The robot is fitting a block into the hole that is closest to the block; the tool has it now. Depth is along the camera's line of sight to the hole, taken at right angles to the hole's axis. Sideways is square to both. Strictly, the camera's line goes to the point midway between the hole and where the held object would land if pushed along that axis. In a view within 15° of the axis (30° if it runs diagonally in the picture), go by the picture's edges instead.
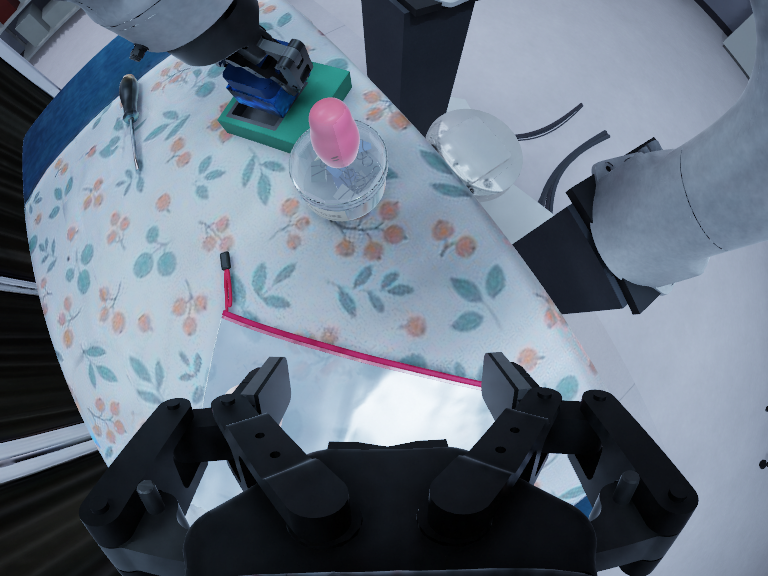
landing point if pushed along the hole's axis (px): (277, 94)

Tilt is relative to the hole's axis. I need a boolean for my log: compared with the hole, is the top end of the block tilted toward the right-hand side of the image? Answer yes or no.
no

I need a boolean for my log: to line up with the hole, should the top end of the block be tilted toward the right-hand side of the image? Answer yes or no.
yes
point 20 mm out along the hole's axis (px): (260, 88)

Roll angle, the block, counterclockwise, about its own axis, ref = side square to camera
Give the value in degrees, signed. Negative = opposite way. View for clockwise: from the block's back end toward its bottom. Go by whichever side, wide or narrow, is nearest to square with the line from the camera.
33

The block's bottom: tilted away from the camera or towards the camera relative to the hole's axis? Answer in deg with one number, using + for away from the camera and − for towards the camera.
10

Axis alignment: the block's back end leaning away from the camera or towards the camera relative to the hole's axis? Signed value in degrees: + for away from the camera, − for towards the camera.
-10
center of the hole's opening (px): (266, 98)
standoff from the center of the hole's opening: 13.6 mm
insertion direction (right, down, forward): [0.01, 0.11, 0.99]
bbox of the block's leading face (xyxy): [238, 59, 311, 118]

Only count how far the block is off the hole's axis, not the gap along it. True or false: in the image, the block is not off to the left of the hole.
True

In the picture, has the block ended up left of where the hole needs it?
No
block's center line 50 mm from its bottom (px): (260, 65)
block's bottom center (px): (274, 87)
